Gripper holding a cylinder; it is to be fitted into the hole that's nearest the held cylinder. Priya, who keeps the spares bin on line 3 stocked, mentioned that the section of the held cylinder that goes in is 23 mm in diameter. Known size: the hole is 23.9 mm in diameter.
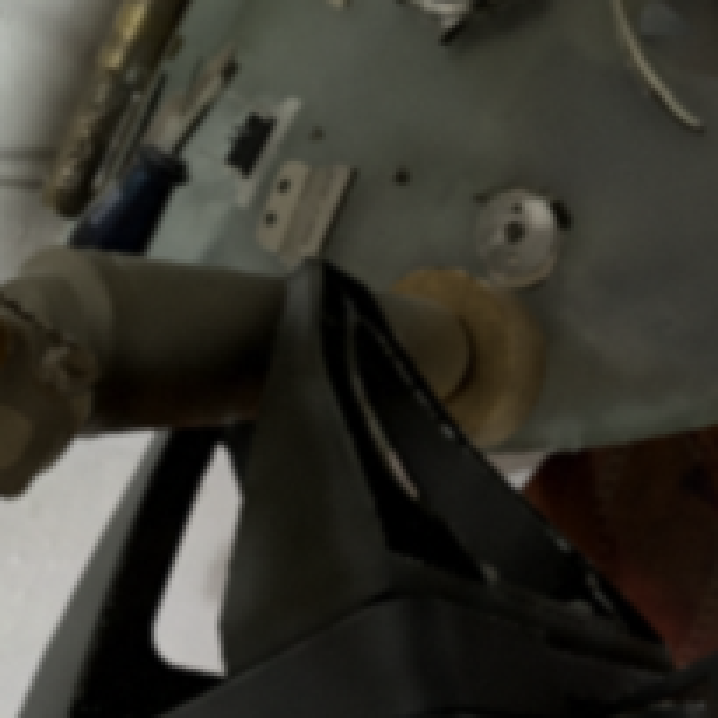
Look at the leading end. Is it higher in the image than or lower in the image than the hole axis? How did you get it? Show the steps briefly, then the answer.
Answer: Leading end at x=431, y=351, hole at x=429, y=357
Gap along the axis ≈ 2.3 mm
Pushed straight in, it lands at x=436, y=352
Its miss has a component of 6.2 px toward the top of the picture
Scale that way ≈ 4.42 px/mm
Offset = 6.2 / 4.42 = 1.4 mm
=> Higher

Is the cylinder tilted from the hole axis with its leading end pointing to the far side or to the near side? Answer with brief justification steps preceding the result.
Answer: If it were straight, the cylinder would be seen about 33° from end-on
It's seen about 25° from end-on
Its rear end leans 33 - 25 = 8° to the near side, so its leading end points to the far side
=> Far side

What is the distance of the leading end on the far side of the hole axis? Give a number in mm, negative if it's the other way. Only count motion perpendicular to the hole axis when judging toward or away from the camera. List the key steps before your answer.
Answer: Leading end at x=431, y=351, hole at x=429, y=357
Gap along the axis ≈ 2.3 mm
Pushed straight in, it lands at x=436, y=352
Its miss has a component of 6.5 px to the near side
Scale that way ≈ 3.72 px/mm
Offset = 6.5 / 3.72 = 1.7 mm
=> -1.7

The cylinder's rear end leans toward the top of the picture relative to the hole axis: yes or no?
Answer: No
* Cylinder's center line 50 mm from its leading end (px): x=305, y=347
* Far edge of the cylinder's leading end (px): x=393, y=345
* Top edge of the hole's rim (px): x=438, y=306
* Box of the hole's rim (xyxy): [386, 305, 474, 410]
